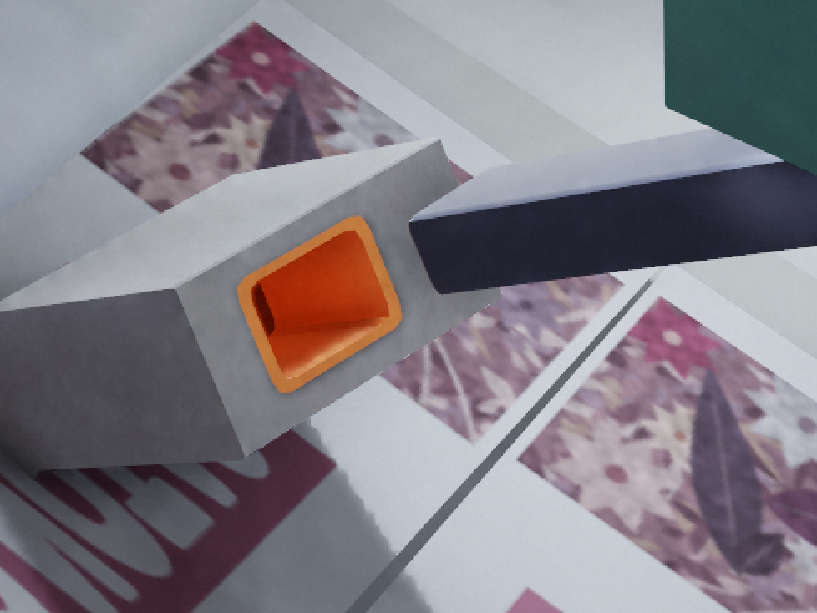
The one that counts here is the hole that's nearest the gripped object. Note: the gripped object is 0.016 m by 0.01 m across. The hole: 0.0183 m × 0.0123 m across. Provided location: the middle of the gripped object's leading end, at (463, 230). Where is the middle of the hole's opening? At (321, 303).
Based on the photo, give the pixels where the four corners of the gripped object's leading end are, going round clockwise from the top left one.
(400, 221), (491, 163), (524, 240), (434, 300)
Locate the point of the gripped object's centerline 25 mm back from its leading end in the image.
(616, 207)
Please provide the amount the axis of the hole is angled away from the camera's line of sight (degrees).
38
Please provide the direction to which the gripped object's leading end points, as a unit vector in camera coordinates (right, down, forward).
[-0.58, 0.13, 0.80]
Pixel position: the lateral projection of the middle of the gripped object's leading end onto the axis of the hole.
(408, 292)
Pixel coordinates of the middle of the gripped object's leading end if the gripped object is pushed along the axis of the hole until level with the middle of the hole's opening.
(375, 243)
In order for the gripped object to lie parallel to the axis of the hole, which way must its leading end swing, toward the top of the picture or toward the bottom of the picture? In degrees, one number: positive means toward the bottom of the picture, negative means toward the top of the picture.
0
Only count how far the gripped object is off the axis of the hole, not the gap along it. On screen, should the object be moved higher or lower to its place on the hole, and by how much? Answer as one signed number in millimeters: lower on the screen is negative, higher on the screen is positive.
-6.2 mm
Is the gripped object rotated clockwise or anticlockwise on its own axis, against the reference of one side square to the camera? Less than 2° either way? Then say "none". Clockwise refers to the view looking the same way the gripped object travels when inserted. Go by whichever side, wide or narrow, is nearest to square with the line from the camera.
anticlockwise
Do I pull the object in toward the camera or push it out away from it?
Pull it in toward the camera, 9.4 mm.
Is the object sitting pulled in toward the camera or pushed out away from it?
Pushed out away from the camera, 9.4 mm.
